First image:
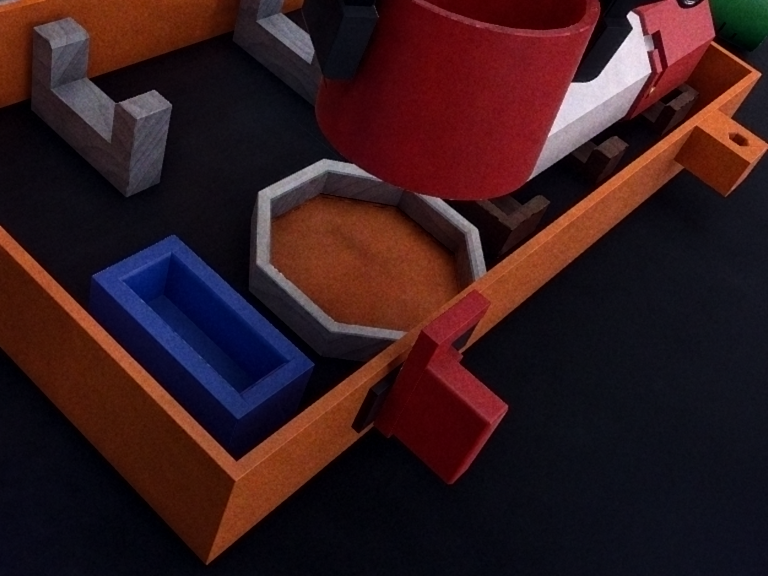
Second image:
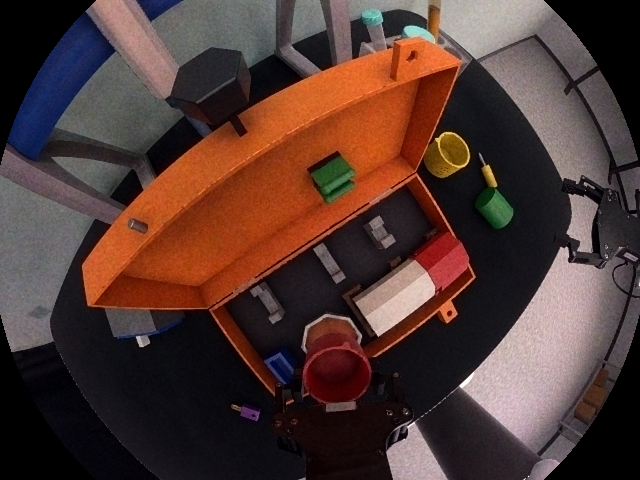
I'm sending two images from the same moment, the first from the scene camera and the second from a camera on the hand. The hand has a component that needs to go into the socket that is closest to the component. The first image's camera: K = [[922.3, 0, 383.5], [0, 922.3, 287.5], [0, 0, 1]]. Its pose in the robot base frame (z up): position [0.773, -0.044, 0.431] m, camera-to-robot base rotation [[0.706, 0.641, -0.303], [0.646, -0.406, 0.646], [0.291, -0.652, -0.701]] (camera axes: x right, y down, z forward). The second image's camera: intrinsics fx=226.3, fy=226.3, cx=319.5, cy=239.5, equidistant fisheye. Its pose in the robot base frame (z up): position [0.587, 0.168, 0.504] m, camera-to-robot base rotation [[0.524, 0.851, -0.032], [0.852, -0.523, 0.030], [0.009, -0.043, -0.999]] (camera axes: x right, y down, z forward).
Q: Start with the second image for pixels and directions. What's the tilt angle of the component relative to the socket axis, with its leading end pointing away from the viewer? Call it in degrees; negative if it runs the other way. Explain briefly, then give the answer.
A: If it were straight, the component would be seen about 28° from end-on
It's seen about 22° from end-on
Its back end leans 28 - 22 = 6° toward the viewer, so its leading end points away from the viewer
Final answer: +6

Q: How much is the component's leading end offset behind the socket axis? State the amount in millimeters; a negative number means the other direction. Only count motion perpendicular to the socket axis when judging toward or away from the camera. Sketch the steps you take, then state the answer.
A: The second image: leading end at (335,359), socket at (331,342)
The first image: leading end at (426,130), socket at (375,244)
Let g be the gap along the axis, d the offset away from the second image's camera, and s the offset to the right in the second image
s ≈ 0.6 mm
In the second image it looks 17.3 mm out along the axis: 0.4 g + 0.92 d = 17.3
In the first image it looks 30.8 mm out along the axis: 0.74 g - 0.52 d + 0.43 s = 30.8
Solving: g = 41.7 mm, d = 0.7 mm
Final answer: +0.7

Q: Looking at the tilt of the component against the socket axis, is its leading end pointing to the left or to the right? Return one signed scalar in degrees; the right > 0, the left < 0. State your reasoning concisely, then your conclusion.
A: Leading end at (335,359)
30 mm back along its center line: (336,371)
If it were straight, that would be at (337,374)
The difference has a component of 0.5 px to the left
At about 1.18 px/mm, that's 0.5 / 1.18 = 0.4 mm
Its back end leans asin(0.4 / 30) = 1° that way, so its leading end points to the right
Final answer: +1
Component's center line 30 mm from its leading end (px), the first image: (462,19)
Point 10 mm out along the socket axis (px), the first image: (385,219)
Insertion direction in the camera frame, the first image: [-0.29, 0.65, 0.70]
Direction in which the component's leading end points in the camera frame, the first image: [-0.24, 0.72, 0.65]
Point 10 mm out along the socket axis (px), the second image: (332,345)
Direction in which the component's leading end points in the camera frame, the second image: [0.02, 0.14, 0.99]
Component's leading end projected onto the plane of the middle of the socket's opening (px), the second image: (332,342)
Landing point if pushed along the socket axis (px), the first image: (378,246)

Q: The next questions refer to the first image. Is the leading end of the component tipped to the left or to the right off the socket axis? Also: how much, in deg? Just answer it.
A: Right, 4°
